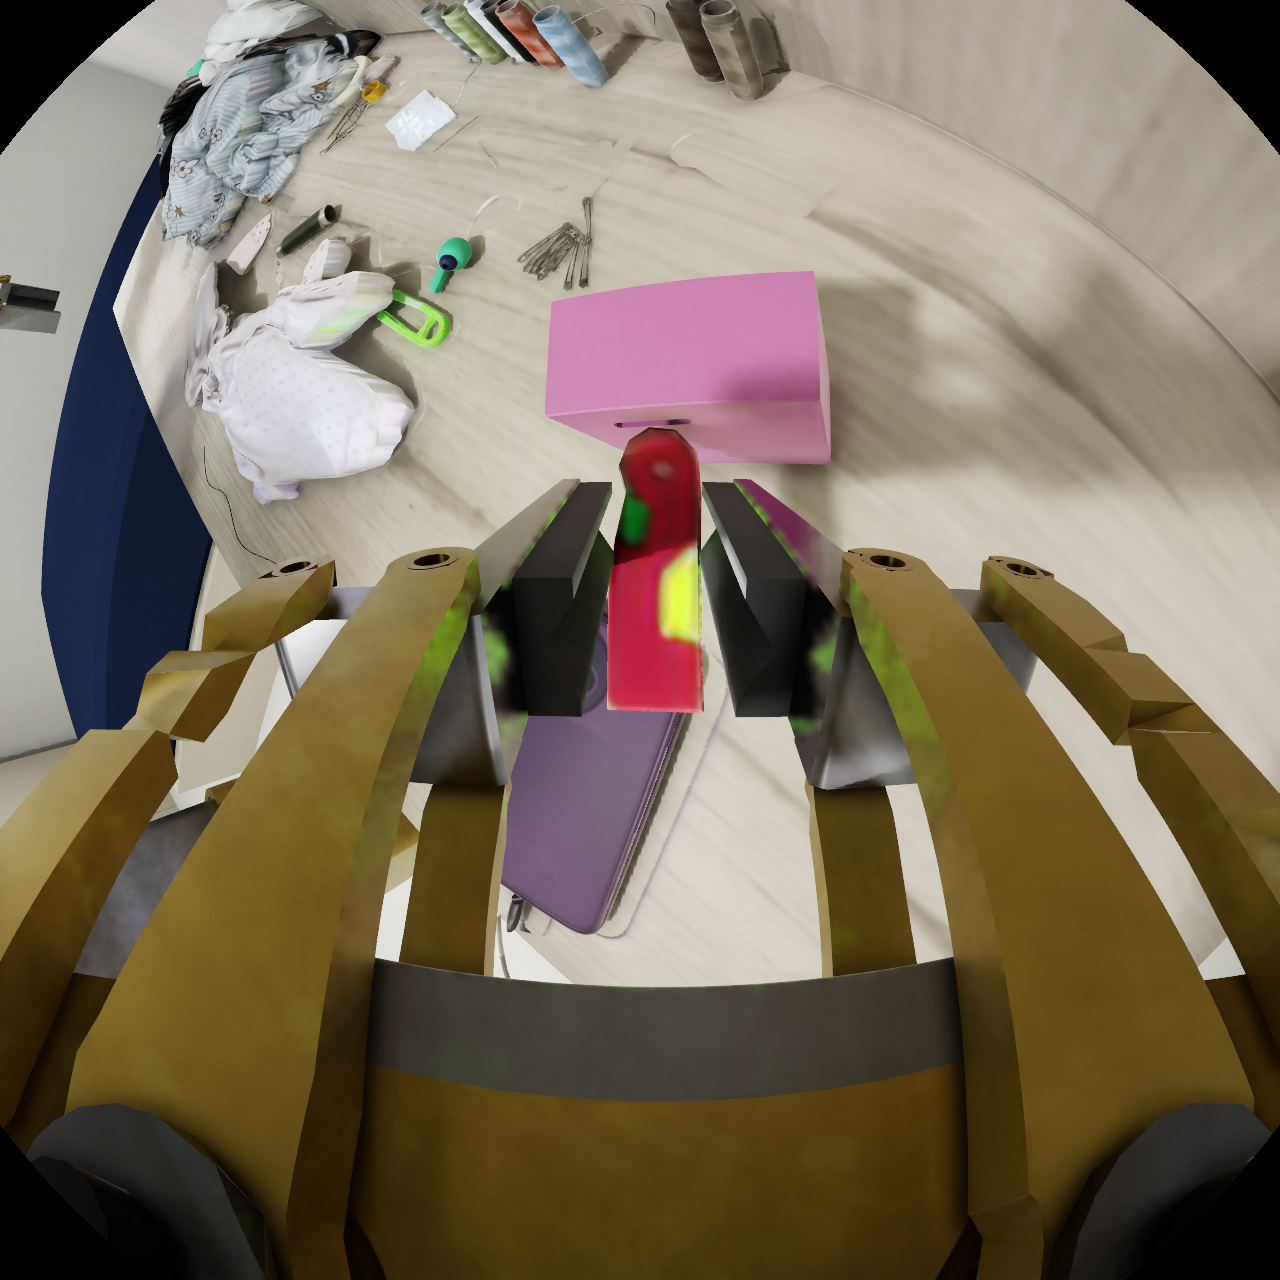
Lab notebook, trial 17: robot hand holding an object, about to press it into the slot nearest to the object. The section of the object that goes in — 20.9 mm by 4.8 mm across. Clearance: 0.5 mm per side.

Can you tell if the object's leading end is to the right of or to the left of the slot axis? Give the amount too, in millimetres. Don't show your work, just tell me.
1.9 mm right

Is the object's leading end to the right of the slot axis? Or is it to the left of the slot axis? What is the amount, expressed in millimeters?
1.9 mm right

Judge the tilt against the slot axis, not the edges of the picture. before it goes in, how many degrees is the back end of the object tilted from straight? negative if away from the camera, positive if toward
+8°

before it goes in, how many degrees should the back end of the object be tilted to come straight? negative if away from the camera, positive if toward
-8°

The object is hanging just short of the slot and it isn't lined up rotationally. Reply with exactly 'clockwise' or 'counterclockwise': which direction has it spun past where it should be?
clockwise

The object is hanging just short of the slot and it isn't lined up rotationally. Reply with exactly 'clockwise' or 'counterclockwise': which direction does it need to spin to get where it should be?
counterclockwise

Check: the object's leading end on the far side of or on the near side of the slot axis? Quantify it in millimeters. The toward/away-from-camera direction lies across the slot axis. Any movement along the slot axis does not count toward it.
4.2 mm to the near side

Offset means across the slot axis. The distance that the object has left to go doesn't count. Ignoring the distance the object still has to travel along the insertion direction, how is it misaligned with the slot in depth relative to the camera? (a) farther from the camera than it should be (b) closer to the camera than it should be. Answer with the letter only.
b

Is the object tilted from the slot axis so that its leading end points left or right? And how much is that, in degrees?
1 degree left

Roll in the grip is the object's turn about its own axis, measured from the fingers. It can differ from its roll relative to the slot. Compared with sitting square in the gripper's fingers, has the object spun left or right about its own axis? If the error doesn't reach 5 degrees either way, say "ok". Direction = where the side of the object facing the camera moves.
ok

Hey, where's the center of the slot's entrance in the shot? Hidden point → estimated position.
x=652, y=423

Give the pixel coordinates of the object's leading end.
x=659, y=428

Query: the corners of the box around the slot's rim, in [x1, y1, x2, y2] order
[614, 418, 691, 427]

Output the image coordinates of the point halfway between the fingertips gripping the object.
x=656, y=523

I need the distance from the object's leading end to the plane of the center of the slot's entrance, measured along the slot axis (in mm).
2.5

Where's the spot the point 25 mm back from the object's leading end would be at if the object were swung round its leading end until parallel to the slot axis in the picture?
x=657, y=525

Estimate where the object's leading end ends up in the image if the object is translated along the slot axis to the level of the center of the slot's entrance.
x=659, y=419
